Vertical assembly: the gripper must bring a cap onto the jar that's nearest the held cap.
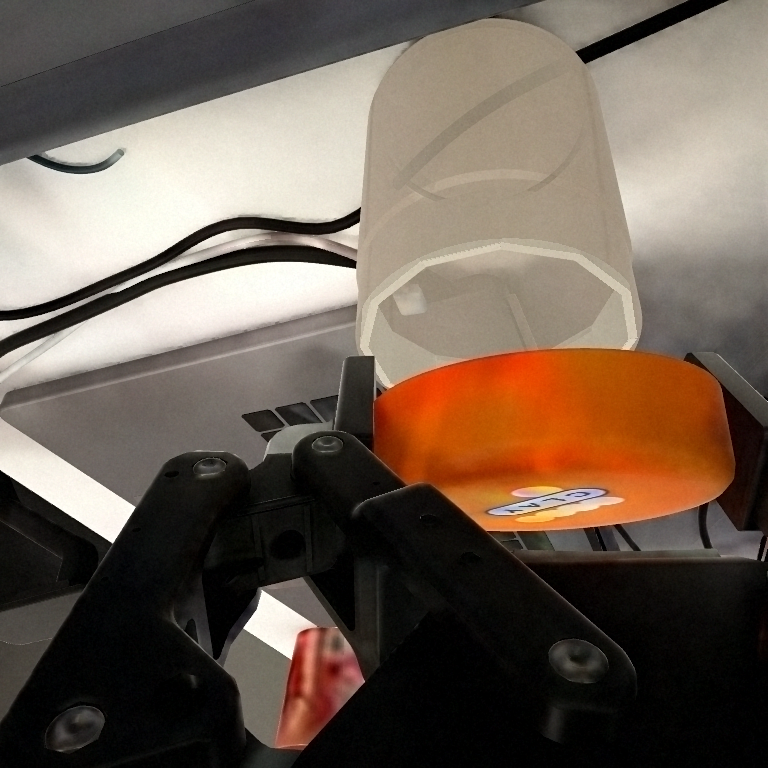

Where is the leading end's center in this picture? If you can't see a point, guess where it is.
(536, 414)
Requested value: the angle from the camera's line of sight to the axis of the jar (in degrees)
52°
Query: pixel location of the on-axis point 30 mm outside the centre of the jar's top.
(503, 452)
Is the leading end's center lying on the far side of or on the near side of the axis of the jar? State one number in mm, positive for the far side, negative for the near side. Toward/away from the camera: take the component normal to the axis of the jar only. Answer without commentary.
-4.9
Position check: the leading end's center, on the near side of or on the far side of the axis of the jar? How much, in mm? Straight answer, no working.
Near side, 4.9 mm
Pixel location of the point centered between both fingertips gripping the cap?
(520, 378)
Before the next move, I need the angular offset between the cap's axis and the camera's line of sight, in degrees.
72°
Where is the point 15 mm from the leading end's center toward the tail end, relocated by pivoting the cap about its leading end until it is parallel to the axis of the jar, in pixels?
(543, 477)
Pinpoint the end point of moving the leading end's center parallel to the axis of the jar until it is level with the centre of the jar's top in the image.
(527, 326)
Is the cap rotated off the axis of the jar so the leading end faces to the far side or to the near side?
Near side
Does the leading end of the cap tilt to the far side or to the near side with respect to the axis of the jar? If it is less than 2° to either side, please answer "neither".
Near side
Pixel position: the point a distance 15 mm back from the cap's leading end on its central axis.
(543, 484)
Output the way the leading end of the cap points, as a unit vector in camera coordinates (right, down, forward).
[-0.01, -0.94, 0.35]
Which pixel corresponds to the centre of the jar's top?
(495, 342)
